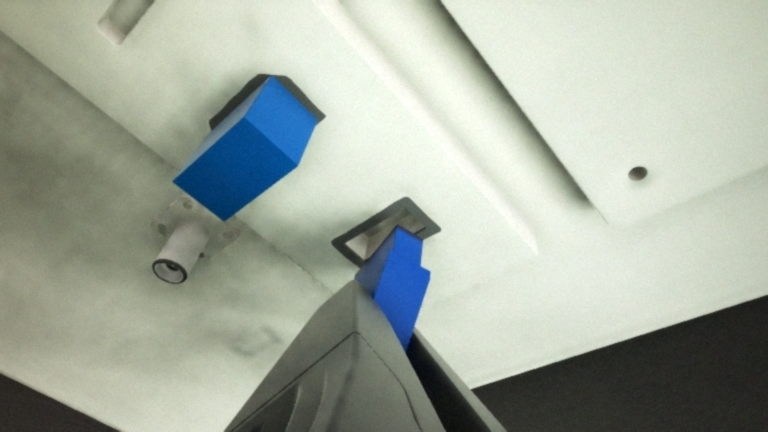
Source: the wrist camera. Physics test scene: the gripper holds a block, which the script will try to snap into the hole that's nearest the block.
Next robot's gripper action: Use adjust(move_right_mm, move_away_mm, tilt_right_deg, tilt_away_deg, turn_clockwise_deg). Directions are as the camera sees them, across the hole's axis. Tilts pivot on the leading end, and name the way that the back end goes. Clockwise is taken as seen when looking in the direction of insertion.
adjust(-1.7, 0.7, 1, 4, 18)
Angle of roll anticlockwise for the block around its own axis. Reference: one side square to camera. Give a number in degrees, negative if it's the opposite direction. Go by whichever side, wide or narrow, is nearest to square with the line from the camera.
-24
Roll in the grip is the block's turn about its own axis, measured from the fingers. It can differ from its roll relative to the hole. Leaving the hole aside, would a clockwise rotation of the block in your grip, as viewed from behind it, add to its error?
No
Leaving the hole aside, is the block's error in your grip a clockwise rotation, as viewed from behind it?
No
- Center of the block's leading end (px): (387, 257)
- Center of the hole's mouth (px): (383, 236)
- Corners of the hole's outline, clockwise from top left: (342, 244), (405, 207), (427, 228), (363, 262)
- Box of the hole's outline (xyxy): [342, 207, 427, 262]
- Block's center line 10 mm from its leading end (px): (381, 290)
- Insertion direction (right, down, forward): [0.12, -0.65, 0.75]
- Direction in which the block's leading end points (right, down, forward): [0.13, -0.60, 0.79]
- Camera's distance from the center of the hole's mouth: 11.2 cm
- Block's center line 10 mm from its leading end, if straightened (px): (382, 293)
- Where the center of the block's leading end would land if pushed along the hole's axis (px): (391, 235)
